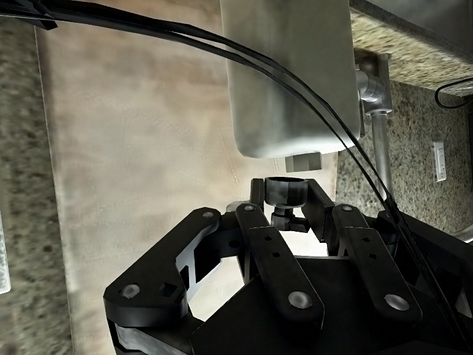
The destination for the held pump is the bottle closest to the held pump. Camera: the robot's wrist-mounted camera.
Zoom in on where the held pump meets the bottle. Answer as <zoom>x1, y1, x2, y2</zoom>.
<zoom>220, 130, 340, 250</zoom>
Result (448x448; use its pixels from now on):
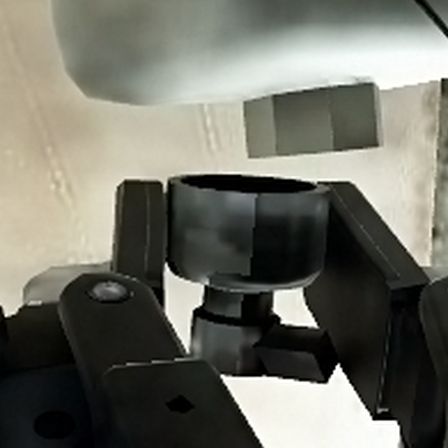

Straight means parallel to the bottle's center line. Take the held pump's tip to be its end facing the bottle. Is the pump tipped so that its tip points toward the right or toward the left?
Its tip points toward the right.

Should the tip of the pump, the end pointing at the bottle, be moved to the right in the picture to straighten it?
No

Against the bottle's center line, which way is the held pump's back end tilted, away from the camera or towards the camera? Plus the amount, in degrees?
Away, 6°

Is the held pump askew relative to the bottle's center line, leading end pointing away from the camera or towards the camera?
Towards

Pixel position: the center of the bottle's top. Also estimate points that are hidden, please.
[315, 152]

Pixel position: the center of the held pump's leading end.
[247, 180]

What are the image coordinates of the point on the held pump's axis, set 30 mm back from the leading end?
[232, 361]

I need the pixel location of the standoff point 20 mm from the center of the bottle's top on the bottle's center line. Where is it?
[327, 288]

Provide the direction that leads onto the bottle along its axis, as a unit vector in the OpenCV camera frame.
[-0.09, -1.00, -0.02]

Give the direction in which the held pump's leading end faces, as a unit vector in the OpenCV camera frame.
[0.05, -0.99, -0.15]

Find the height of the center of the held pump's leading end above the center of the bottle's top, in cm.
0.36 cm

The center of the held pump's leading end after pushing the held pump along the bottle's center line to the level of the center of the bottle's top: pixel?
[245, 157]

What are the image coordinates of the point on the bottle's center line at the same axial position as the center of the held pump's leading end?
[317, 176]
